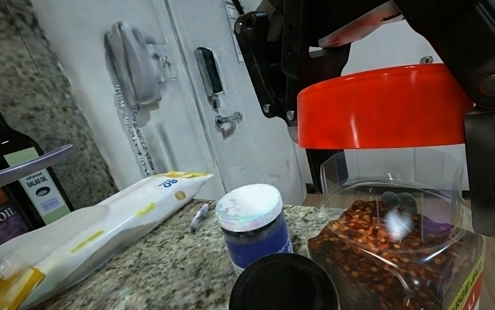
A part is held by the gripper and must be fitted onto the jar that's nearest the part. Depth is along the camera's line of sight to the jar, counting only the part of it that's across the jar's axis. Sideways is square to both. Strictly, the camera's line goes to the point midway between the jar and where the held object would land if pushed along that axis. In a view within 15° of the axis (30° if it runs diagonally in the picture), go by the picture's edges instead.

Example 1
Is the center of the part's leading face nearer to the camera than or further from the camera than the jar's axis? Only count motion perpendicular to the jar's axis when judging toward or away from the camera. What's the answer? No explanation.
nearer
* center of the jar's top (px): (381, 165)
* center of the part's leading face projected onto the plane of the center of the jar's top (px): (373, 170)
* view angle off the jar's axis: 65°
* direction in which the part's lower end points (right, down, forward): [0.06, 1.00, 0.08]

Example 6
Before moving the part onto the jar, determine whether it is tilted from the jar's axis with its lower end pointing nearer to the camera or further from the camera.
nearer

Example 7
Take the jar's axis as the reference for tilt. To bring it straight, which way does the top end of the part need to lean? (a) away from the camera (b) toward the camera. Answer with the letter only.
b
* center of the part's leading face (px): (371, 143)
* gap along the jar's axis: 0.0115 m

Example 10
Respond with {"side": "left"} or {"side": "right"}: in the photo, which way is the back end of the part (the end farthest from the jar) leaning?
{"side": "right"}

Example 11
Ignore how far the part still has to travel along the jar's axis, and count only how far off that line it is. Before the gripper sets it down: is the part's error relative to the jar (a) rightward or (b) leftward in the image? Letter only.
b
